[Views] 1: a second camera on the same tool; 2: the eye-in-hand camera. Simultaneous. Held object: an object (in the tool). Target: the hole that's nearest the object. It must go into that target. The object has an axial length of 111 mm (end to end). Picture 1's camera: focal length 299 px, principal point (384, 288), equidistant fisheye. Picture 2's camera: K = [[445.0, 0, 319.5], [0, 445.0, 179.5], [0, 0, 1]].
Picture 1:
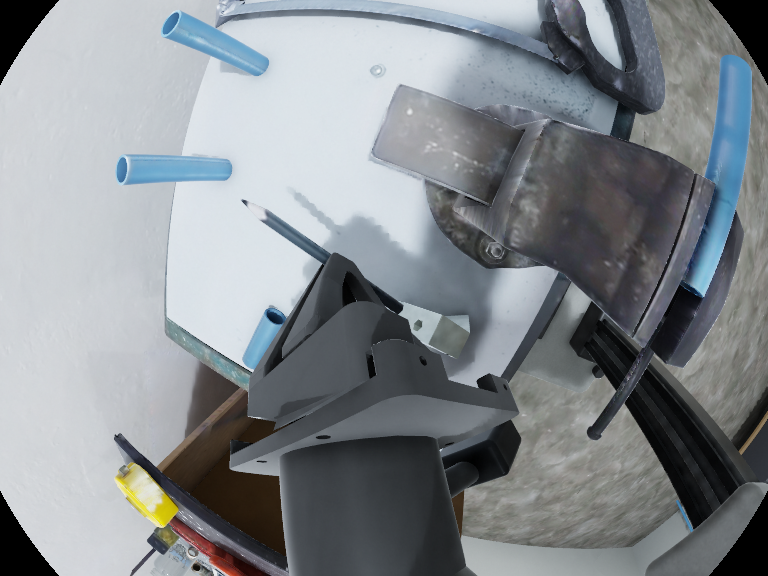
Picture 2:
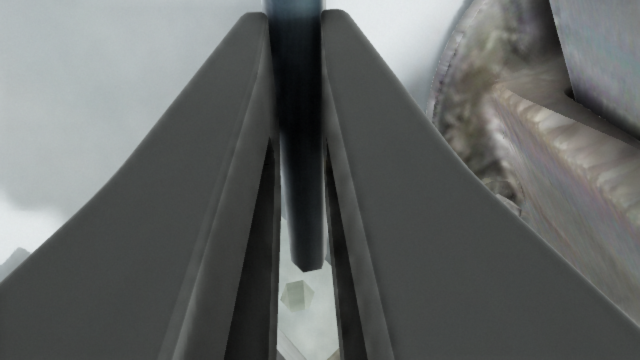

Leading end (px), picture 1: (399, 309)
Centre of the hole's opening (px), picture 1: (417, 325)
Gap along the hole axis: 20.9 mm
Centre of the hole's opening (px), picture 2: (297, 295)
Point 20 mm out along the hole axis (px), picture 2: (294, 262)
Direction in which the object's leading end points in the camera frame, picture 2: [0.01, 0.66, 0.75]
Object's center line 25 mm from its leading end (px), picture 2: (304, 179)
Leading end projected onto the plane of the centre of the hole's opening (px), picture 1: (421, 322)
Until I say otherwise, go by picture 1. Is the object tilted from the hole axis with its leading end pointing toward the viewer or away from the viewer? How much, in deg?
6° toward
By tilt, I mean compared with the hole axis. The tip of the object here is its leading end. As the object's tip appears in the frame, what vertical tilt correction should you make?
Tip tilted up
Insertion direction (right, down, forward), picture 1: [0.71, 0.44, 0.55]
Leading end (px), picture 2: (309, 257)
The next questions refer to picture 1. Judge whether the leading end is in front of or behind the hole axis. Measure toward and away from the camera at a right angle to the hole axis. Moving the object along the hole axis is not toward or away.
In front
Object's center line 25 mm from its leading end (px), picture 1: (368, 288)
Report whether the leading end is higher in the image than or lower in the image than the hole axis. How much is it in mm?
3.0 mm higher
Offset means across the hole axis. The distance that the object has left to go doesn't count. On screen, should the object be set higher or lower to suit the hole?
lower
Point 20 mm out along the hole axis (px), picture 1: (397, 313)
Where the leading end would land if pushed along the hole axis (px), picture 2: (310, 293)
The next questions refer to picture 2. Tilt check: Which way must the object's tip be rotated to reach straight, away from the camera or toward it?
The tip must be rotated 7° away from the camera.
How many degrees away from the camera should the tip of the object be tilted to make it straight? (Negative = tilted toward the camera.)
7°
